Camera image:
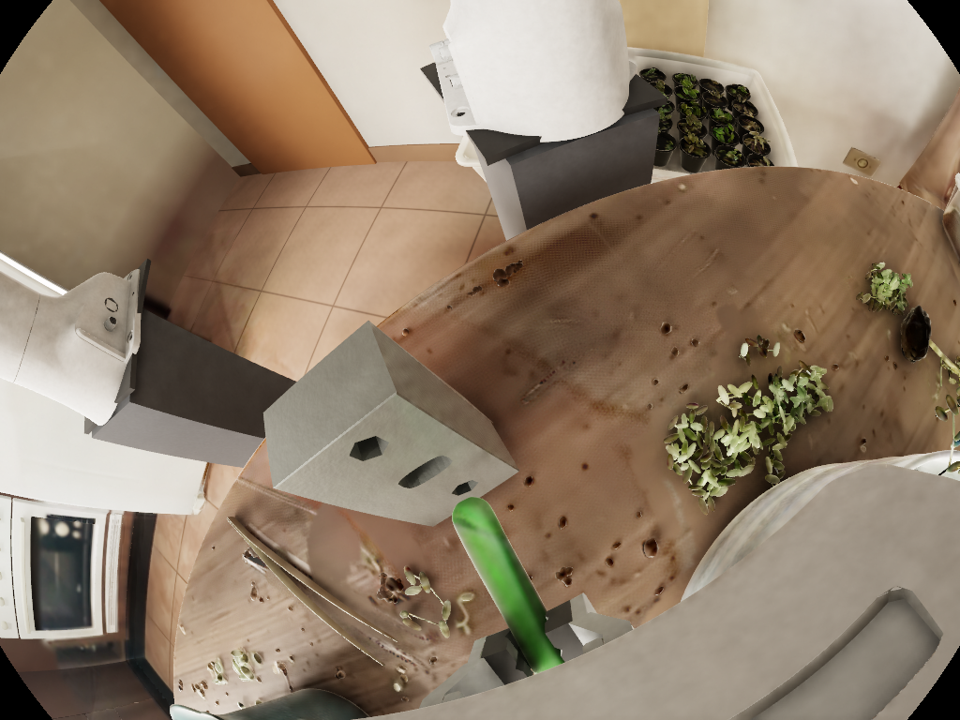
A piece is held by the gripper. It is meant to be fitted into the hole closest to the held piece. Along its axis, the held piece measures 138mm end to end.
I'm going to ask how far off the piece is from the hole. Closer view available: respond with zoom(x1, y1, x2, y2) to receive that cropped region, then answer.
zoom(360, 400, 620, 660)
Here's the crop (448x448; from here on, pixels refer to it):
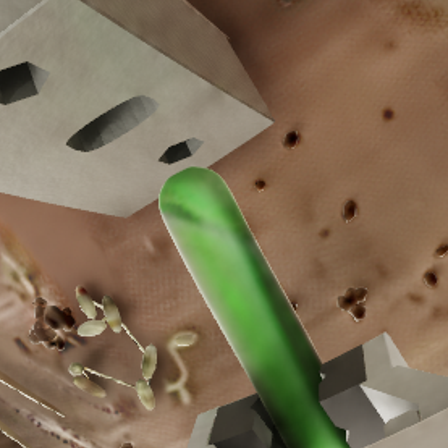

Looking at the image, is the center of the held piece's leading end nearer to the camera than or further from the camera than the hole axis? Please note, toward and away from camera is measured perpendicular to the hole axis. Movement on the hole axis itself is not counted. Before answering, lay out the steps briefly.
Leading end at (180, 172), hole at (112, 125)
Gap along the axis ≈ 13.8 mm
Pushed straight in, it lands at (154, 120)
Its miss has a component of 12.7 px further from the camera
Scale that way ≈ 2.0 px/mm
Offset = 12.7 / 2.0 = 6.4 mm
Answer: Further

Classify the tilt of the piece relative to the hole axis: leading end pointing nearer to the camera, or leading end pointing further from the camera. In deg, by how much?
Nearer, 8°

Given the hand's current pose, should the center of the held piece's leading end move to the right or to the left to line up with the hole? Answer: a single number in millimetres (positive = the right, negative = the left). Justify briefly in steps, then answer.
Leading end at (180, 172), hole at (112, 125)
Gap along the axis ≈ 13.8 mm
Pushed straight in, it lands at (154, 120)
Its miss has a component of 40.0 px to the right
Scale that way ≈ 4.6 px/mm
Offset = 40.0 / 4.6 = 8.7 mm
Answer: -8.7

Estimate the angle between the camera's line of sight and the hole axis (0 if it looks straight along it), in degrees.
64°

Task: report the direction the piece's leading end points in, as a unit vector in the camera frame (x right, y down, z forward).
[-0.43, -0.76, 0.49]

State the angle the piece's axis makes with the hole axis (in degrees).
9°
